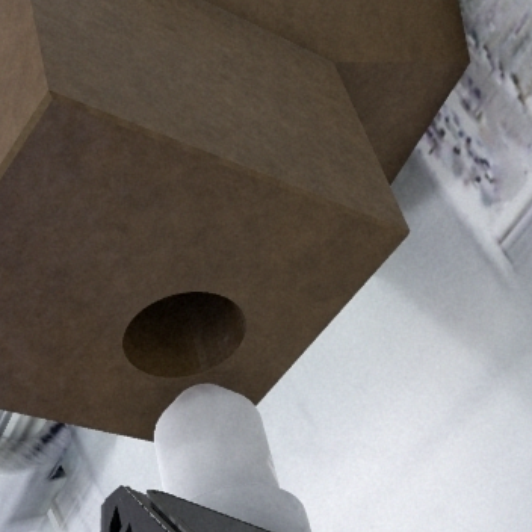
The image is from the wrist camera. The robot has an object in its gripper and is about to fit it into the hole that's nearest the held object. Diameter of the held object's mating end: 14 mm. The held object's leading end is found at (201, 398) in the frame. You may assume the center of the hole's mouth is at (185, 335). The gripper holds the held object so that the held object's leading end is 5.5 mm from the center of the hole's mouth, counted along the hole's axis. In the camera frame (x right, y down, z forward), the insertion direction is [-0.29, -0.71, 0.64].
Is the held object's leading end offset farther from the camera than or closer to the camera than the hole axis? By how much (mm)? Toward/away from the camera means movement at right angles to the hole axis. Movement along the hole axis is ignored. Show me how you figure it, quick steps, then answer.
Leading end at (201, 398), hole at (185, 335)
Gap along the axis ≈ 5.5 mm
Pushed straight in, it lands at (192, 367)
Its miss has a component of 32.5 px farther from the camera
Scale that way ≈ 4.92 px/mm
Offset = 32.5 / 4.92 = 6.6 mm
Final answer: Farther, 6.6 mm
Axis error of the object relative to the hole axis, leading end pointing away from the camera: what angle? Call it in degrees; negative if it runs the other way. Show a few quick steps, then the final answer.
Leading end at (201, 398)
10 mm back along its center line: (214, 457)
If it were straight, that would be at (216, 458)
The difference has a component of 1.1 px closer to the camera
At about 4.64 px/mm, that's 1.1 / 4.64 = 0.2 mm
Its rear end leans asin(0.2 / 10) = 1° that way, so its leading end points farther from the camera
Final answer: 1
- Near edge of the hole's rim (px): (174, 294)
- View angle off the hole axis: 49°
